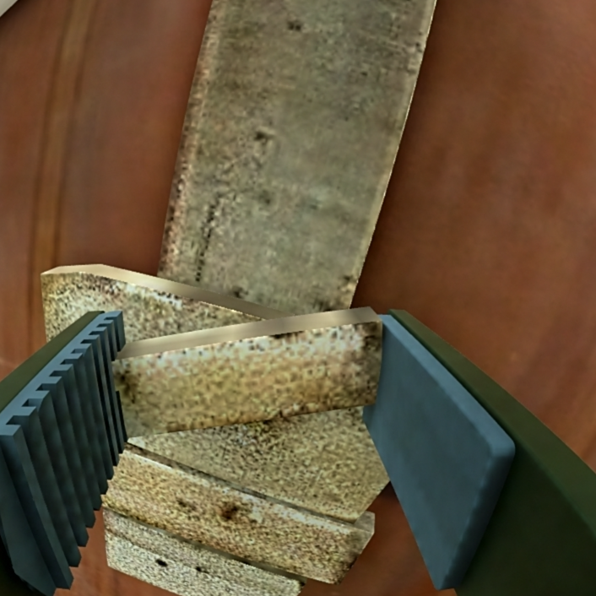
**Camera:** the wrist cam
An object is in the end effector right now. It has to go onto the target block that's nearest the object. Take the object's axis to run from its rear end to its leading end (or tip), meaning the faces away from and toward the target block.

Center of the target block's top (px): x=213, y=397
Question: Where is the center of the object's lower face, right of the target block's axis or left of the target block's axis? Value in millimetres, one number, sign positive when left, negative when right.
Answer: -12
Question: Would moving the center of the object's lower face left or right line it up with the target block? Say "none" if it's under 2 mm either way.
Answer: Left
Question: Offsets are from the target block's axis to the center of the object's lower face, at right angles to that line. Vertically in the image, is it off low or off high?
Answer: High
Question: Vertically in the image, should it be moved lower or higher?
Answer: Lower
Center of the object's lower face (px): x=246, y=362
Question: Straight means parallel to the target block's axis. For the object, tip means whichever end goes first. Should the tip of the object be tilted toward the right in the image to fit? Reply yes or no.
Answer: yes
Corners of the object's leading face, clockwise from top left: x=115, y=344, x=368, y=305, x=371, y=382, x=136, y=415
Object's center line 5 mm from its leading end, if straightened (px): x=239, y=373
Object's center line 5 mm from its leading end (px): x=246, y=373
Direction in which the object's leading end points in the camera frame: [-0.01, -0.47, 0.88]
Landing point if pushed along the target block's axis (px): x=260, y=339
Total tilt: 15 degrees
